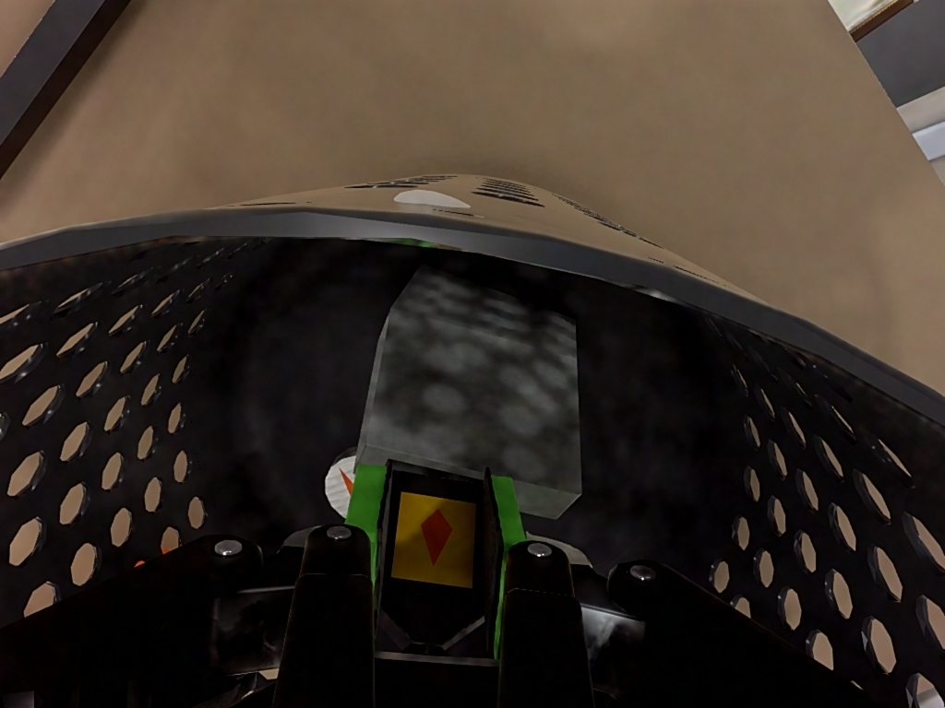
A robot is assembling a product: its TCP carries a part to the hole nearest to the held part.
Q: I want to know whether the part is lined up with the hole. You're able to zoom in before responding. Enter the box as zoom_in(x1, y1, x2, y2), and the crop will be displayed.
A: zoom_in(210, 298, 620, 708)
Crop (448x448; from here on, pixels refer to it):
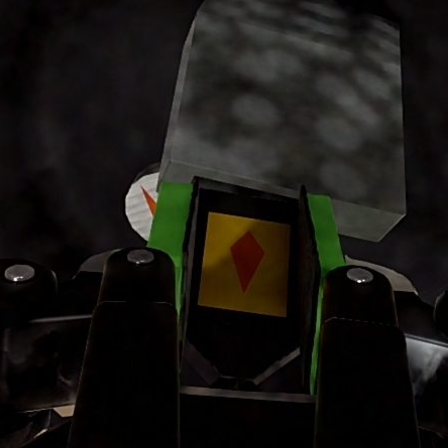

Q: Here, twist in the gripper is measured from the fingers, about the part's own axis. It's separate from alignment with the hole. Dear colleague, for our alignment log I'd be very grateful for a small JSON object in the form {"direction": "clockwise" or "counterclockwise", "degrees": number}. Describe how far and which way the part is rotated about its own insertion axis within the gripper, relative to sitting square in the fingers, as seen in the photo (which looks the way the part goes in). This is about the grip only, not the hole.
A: {"direction": "clockwise", "degrees": 8}

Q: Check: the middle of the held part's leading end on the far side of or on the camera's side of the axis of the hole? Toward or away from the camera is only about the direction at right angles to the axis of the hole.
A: camera's side

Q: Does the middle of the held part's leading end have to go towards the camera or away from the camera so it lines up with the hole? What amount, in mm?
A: away, 14 mm

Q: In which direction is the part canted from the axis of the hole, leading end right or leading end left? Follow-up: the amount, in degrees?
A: left, 1°

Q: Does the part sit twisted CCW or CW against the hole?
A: It sits twisted 5° CCW.
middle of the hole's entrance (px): x=250, y=198
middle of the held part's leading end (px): x=248, y=203
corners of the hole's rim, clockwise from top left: x=194, y=175, x=315, y=203, x=302, y=219, x=185, y=193
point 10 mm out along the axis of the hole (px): x=246, y=233
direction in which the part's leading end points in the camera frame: [0.04, -0.76, 0.65]
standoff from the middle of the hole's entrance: 10 mm
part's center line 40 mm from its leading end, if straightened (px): x=230, y=376
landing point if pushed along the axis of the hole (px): x=252, y=168
